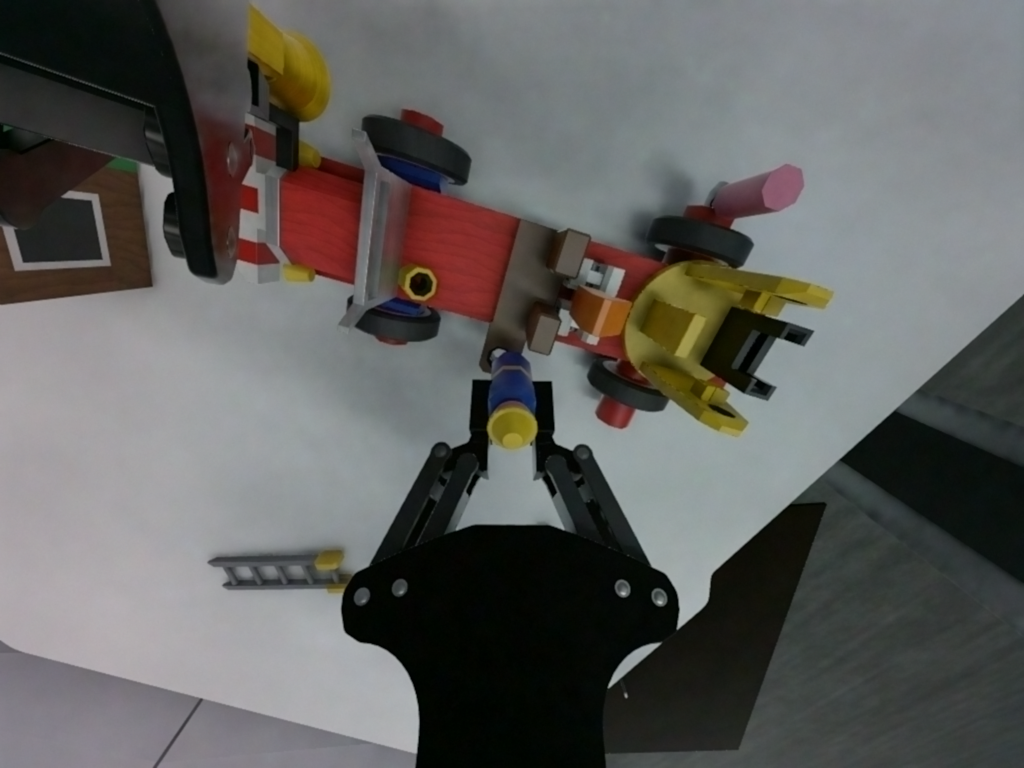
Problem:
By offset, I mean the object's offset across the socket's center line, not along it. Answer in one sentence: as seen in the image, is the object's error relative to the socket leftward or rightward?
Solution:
Its error is rightward.
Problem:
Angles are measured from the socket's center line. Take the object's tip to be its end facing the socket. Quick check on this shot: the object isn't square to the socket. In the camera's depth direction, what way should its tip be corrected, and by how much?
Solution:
Away from the camera, 3°
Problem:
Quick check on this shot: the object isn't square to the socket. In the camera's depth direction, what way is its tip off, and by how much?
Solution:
Toward the camera, 3°
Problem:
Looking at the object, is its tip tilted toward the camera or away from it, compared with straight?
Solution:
toward
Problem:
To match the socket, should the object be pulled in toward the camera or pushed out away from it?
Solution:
Pushed out
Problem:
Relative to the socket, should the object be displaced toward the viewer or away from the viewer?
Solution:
Away from the viewer
